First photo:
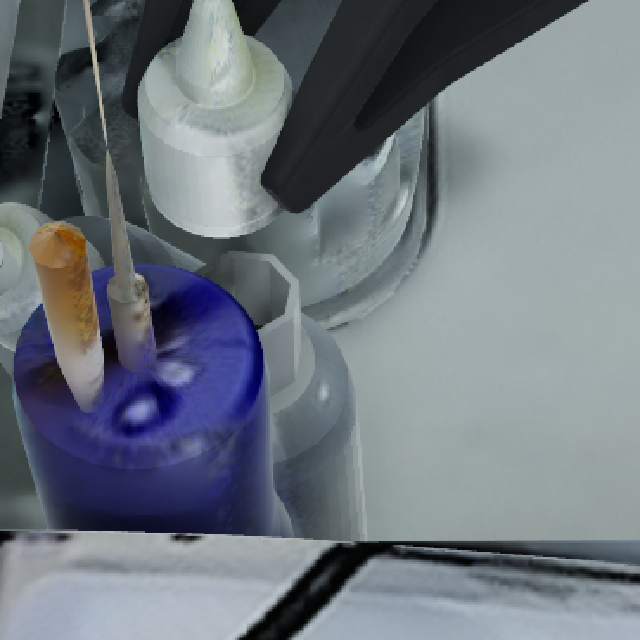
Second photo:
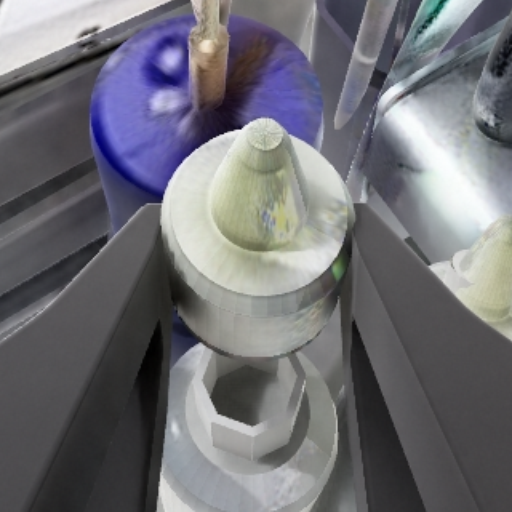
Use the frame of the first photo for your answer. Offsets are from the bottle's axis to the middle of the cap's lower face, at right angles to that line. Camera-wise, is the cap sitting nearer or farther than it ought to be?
nearer
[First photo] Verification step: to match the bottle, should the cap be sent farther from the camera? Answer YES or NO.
YES
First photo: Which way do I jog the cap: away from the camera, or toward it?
away
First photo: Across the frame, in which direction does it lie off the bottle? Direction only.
left
